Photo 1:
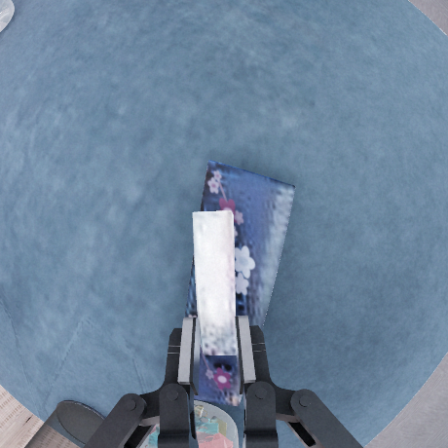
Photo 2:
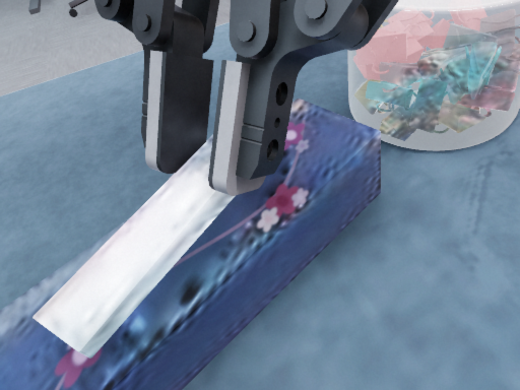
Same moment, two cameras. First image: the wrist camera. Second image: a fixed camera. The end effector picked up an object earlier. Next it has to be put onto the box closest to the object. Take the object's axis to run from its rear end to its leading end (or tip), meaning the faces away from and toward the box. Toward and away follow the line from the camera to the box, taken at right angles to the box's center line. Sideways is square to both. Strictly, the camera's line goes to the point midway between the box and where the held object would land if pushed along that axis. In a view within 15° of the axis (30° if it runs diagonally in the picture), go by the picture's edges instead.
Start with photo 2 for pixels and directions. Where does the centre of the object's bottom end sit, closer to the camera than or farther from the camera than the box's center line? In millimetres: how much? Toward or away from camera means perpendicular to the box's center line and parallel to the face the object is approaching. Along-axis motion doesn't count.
closer, 13 mm
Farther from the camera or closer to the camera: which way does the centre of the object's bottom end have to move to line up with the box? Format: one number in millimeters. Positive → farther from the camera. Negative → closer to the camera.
13
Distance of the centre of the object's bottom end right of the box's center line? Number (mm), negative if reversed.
-11
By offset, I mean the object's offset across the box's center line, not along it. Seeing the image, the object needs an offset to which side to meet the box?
The right
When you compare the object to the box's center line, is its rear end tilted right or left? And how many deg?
left, 1 degree
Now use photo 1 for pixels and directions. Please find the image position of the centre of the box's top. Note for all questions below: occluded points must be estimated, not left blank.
(225, 302)
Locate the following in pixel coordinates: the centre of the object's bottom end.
(215, 285)
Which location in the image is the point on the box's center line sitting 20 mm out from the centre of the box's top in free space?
(225, 314)
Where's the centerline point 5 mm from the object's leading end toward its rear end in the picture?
(215, 287)
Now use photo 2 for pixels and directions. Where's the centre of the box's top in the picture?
(201, 226)
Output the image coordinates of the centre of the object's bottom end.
(168, 234)
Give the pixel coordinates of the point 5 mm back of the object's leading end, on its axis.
(162, 224)
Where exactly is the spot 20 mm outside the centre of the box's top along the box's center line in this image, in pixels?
(186, 188)
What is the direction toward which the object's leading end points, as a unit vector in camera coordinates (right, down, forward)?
[0.18, 0.69, 0.70]
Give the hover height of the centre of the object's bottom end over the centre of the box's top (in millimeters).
16 mm
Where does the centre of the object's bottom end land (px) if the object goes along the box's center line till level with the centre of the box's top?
(183, 264)
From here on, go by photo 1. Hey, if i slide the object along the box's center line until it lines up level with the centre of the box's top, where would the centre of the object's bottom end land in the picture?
(216, 277)
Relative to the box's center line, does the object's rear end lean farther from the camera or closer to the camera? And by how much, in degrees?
closer, 1 degree
